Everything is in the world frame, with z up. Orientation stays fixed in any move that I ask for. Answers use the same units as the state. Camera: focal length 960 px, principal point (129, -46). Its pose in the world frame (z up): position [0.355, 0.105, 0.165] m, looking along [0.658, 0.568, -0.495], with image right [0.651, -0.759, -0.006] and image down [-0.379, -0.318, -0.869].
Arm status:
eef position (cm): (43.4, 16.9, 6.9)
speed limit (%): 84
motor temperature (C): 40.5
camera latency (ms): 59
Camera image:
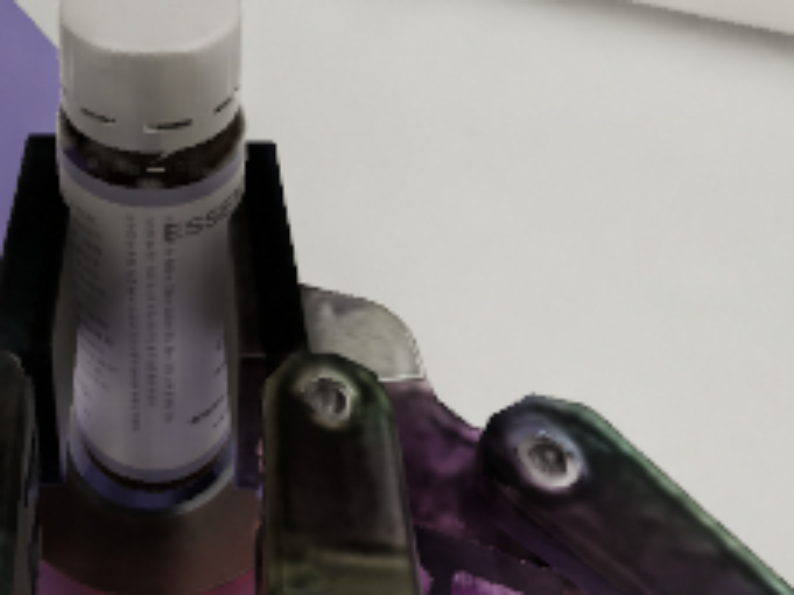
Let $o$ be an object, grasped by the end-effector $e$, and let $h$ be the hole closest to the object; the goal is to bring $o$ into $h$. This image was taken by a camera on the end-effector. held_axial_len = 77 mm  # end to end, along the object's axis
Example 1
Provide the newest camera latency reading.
59 ms
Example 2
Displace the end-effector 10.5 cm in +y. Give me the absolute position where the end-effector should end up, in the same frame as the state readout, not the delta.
(43.4, 27.4, 6.9)
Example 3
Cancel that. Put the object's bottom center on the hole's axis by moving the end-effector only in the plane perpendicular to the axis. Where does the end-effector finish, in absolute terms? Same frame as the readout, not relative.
(43.5, 17.0, 6.9)
